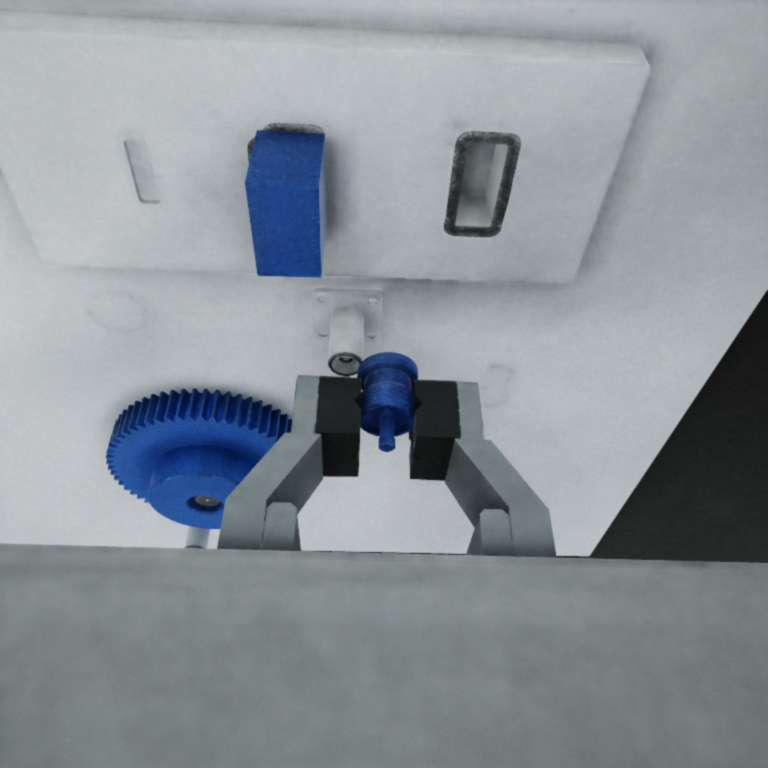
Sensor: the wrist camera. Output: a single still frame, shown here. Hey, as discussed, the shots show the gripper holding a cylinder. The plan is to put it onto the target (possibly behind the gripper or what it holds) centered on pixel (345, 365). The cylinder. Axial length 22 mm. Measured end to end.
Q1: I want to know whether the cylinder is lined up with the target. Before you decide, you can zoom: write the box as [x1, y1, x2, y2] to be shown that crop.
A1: [250, 290, 470, 510]
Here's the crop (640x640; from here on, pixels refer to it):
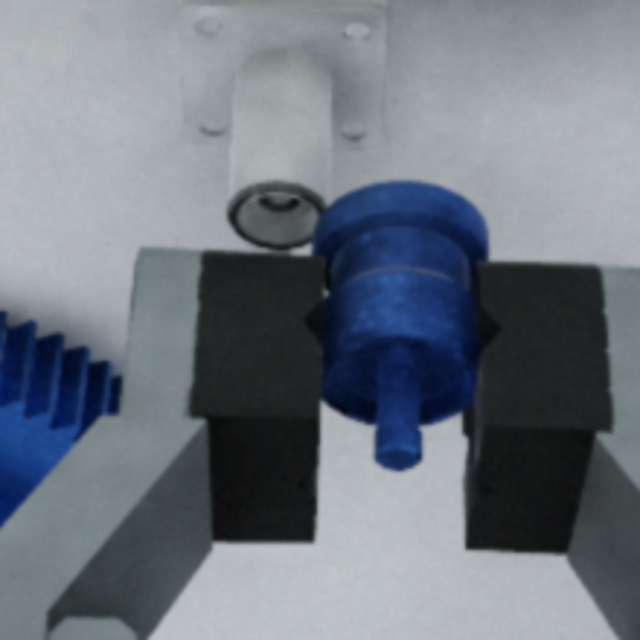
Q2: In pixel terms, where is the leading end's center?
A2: [400, 233]
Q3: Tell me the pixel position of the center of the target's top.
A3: [278, 220]
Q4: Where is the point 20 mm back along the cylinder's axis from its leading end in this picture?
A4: [400, 437]
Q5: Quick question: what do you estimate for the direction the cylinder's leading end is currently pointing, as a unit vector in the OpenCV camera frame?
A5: [0.00, -0.79, 0.62]
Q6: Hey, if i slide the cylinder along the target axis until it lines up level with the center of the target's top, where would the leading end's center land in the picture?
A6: [400, 232]
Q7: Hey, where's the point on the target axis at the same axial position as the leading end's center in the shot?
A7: [277, 221]
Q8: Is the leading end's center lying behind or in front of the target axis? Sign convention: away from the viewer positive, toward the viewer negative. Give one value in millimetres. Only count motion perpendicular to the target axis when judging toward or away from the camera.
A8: 1.2
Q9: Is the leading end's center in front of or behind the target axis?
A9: Behind
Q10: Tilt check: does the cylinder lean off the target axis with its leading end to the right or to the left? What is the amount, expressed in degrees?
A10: 0°
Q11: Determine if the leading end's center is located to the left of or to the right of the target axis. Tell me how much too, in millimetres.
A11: Right, 10.0 mm
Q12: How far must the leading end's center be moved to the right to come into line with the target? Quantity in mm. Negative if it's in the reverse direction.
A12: -10.0
